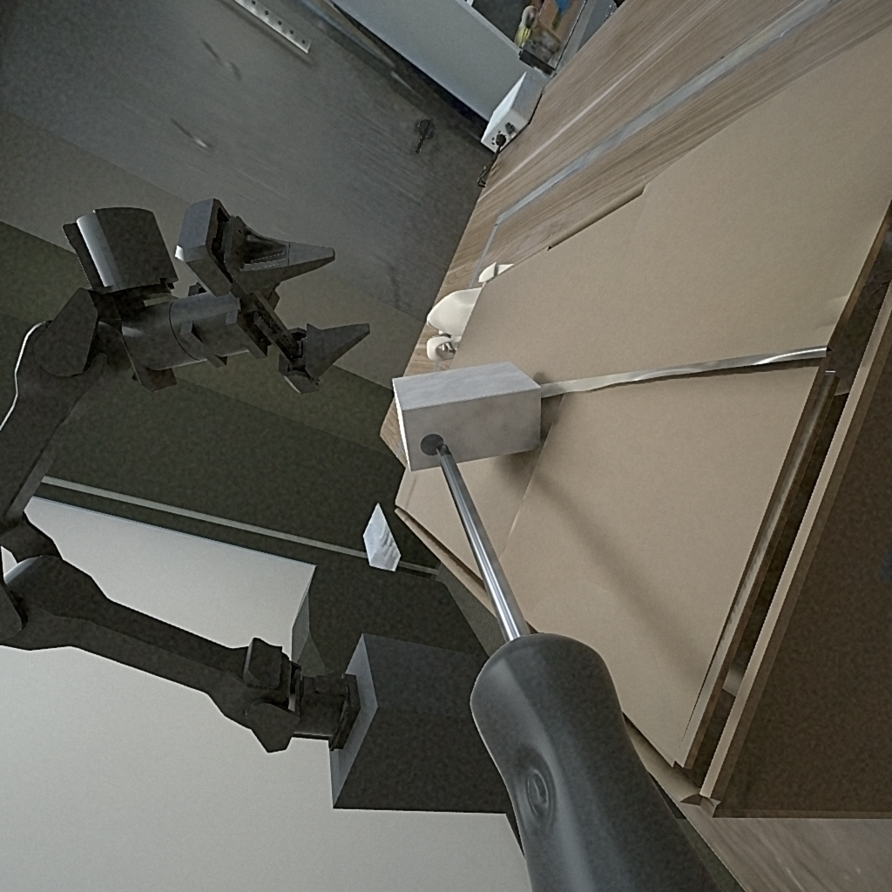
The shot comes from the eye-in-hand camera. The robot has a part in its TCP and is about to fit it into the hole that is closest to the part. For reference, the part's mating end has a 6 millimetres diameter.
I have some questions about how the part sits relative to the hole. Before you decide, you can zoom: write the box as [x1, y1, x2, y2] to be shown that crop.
[370, 410, 470, 510]
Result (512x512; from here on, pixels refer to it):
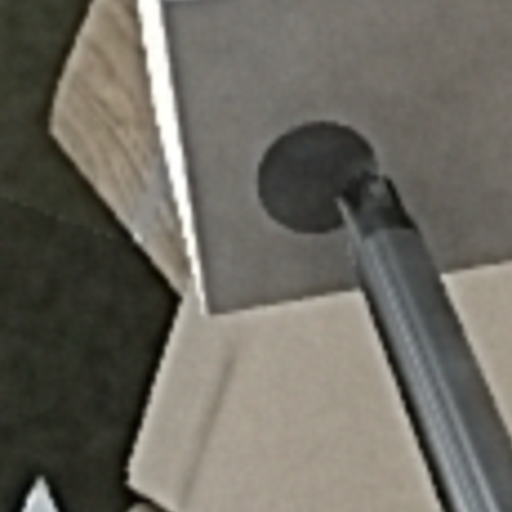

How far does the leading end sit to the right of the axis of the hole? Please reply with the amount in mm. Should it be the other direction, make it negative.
3

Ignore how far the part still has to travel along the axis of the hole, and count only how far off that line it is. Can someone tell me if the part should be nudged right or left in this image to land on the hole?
It should be nudged left.

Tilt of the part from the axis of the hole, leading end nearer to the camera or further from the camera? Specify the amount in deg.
0 deg

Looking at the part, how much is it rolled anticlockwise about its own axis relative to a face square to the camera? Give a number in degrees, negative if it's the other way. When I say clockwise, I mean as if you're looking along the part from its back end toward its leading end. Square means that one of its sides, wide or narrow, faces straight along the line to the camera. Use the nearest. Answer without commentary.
-2
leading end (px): (360, 181)
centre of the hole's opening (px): (317, 178)
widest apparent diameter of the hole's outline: 124 px
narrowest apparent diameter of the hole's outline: 110 px
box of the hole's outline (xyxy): [256, 121, 378, 233]
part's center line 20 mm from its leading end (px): (406, 299)
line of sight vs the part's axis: 28 deg
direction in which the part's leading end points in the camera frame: [-0.19, -0.44, 0.88]
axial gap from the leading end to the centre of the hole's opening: 3 mm
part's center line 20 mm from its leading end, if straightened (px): (408, 299)
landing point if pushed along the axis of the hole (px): (353, 165)
